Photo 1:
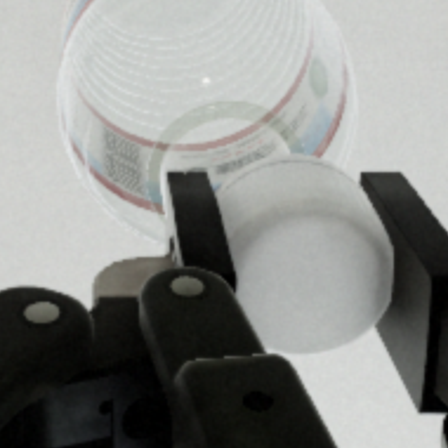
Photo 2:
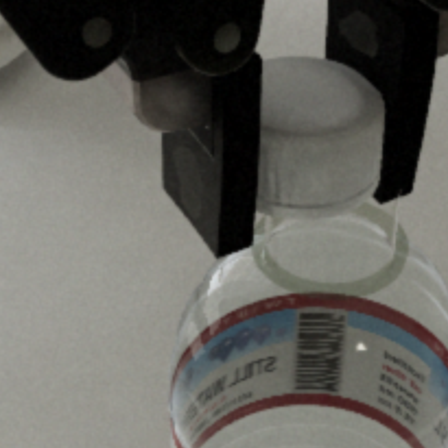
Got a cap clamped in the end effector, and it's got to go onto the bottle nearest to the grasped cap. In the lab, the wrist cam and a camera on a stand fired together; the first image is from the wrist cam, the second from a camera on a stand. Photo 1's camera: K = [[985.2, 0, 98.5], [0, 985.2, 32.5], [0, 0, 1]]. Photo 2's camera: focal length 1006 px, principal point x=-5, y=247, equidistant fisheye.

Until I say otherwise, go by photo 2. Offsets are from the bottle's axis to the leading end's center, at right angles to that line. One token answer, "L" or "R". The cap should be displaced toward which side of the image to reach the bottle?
R
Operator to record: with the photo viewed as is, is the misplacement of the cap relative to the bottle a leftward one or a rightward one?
Leftward
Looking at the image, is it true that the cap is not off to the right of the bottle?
Yes
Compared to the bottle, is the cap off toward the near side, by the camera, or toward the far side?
Toward the near side, 3.8 mm.
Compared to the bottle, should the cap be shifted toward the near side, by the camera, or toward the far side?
Toward the far side, 3.8 mm.
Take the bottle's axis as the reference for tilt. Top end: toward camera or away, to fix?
away
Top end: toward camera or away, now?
toward
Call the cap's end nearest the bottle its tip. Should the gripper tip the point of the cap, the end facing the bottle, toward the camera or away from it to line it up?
Toward the camera
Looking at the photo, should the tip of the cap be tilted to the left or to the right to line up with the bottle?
To the right.
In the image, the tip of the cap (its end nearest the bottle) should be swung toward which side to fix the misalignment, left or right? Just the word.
right
